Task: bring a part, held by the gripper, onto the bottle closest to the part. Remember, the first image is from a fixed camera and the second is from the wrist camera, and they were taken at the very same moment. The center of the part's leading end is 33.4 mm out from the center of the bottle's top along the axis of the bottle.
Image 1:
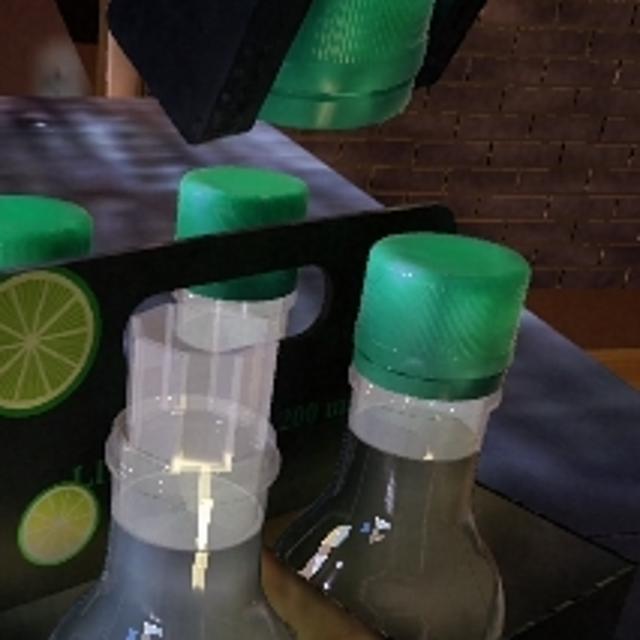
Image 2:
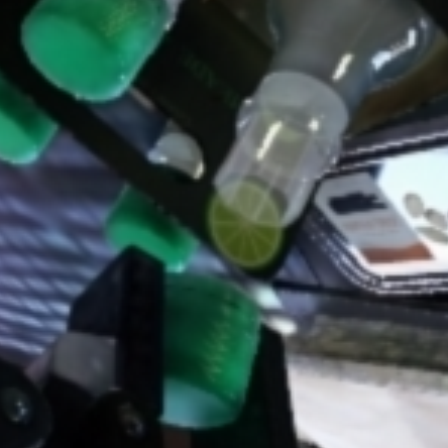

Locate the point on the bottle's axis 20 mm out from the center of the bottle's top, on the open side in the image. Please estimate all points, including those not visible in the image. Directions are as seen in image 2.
(218,271)
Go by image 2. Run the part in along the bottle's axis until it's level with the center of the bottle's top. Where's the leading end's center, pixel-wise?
(263,176)
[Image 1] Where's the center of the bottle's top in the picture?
(203,328)
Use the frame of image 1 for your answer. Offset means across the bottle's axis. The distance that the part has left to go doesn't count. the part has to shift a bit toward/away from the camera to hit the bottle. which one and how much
away, 3.3 mm
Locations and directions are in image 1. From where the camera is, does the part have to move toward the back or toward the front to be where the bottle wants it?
back
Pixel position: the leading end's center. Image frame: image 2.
(196,306)
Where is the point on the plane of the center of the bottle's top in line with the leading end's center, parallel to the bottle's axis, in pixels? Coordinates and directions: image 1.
(270,344)
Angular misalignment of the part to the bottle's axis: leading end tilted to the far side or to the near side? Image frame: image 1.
far side
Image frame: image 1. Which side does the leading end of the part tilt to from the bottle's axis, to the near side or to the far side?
far side
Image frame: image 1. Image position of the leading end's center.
(302,83)
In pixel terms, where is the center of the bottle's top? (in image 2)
(255,198)
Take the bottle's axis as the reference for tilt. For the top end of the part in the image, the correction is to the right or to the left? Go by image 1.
left
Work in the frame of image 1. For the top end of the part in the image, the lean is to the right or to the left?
right
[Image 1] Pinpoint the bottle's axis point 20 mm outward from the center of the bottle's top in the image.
(215,184)
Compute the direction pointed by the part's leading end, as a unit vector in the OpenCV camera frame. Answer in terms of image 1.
[-0.04, 0.73, 0.68]
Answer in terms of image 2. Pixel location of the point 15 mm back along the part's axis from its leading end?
(178,375)
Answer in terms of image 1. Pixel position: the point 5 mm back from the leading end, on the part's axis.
(309,41)
